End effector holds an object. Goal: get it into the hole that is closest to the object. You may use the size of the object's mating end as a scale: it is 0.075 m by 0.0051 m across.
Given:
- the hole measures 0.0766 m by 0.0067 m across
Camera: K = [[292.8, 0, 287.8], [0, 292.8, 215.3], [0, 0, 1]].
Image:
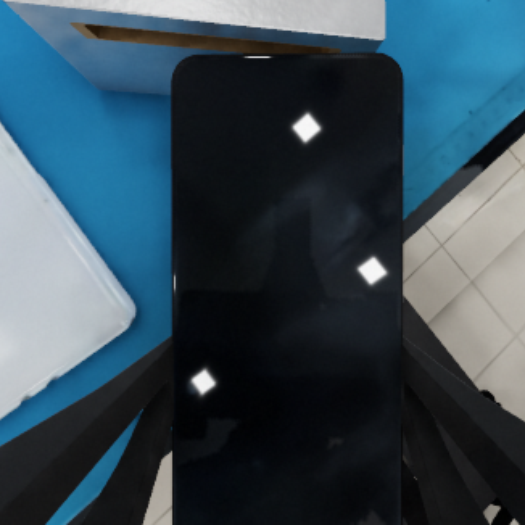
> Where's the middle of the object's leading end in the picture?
(288, 55)
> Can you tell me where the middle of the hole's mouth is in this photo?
(214, 43)
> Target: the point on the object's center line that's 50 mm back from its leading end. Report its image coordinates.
(286, 208)
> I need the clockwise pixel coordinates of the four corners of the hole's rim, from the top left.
(85, 24), (330, 48), (325, 60), (97, 38)
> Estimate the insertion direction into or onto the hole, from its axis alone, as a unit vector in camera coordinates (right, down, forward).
[0.02, -1.00, 0.07]
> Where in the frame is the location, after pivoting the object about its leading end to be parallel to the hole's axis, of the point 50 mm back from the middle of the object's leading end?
(284, 207)
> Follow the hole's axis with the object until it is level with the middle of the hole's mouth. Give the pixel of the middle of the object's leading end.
(288, 45)
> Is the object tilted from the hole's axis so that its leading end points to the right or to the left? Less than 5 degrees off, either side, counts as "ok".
ok
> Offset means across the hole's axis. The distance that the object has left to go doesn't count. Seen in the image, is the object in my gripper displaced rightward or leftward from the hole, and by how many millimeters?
Rightward, 24.2 mm
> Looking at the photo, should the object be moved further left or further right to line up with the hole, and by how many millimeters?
Further left, 24.2 mm
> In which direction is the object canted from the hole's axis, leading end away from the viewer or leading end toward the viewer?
Toward
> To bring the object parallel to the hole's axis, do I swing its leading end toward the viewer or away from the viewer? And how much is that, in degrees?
Away, 4 degrees
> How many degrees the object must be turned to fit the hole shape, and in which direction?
8° clockwise
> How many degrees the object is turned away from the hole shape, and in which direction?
8° counterclockwise
